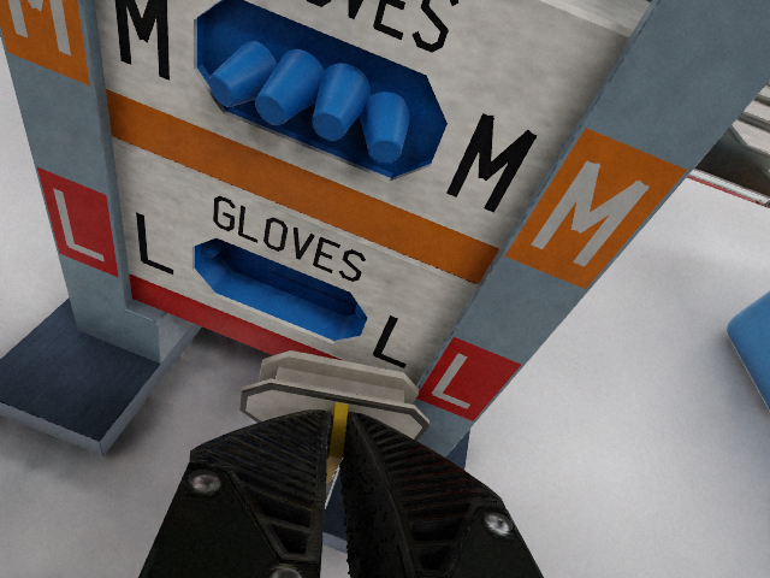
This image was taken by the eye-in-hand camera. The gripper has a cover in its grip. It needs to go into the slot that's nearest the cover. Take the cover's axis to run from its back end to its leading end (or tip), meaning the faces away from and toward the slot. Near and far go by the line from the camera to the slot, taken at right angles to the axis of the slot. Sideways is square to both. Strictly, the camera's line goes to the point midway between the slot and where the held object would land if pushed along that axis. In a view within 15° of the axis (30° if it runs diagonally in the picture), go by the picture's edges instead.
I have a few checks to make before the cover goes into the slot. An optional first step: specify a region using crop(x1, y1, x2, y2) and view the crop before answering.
crop(130, 108, 600, 578)
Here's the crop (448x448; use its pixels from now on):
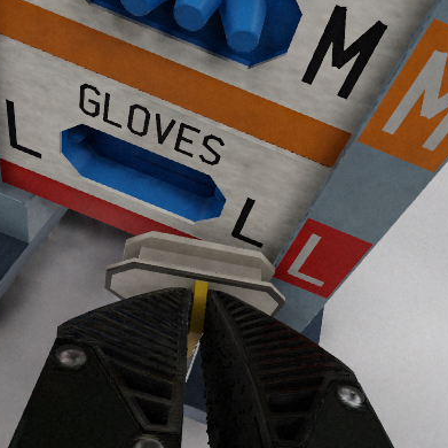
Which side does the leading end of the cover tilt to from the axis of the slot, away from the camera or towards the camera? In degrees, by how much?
0°
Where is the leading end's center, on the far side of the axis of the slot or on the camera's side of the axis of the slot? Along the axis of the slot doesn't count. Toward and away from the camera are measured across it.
Far side
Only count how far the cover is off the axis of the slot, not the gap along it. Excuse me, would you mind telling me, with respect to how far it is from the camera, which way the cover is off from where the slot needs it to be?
Too far from the camera
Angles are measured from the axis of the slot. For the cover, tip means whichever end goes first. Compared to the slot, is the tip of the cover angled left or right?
Left.
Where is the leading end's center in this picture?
[199, 261]
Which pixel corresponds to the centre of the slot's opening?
[140, 176]
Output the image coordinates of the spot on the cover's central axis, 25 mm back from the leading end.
[190, 333]
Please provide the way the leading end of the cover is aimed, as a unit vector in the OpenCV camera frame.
[0.04, -0.73, 0.68]
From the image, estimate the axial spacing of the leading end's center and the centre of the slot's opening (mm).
11 mm
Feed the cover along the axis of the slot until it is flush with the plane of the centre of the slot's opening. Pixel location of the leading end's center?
[209, 236]
